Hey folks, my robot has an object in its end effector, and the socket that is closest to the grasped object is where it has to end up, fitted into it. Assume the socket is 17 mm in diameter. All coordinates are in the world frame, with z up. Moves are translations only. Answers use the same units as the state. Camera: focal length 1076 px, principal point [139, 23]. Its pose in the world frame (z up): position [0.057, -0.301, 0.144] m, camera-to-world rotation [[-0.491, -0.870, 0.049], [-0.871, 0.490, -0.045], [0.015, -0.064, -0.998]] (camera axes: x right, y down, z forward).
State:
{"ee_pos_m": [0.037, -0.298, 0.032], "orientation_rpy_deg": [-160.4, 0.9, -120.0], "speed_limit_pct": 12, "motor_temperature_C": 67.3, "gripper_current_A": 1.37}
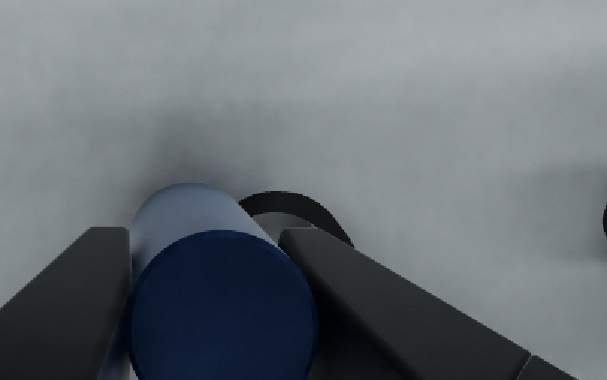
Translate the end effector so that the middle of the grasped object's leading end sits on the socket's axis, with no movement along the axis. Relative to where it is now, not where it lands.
[-0.009, -0.007, 0.000]

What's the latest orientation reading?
[-160.4, 0.9, -120.0]
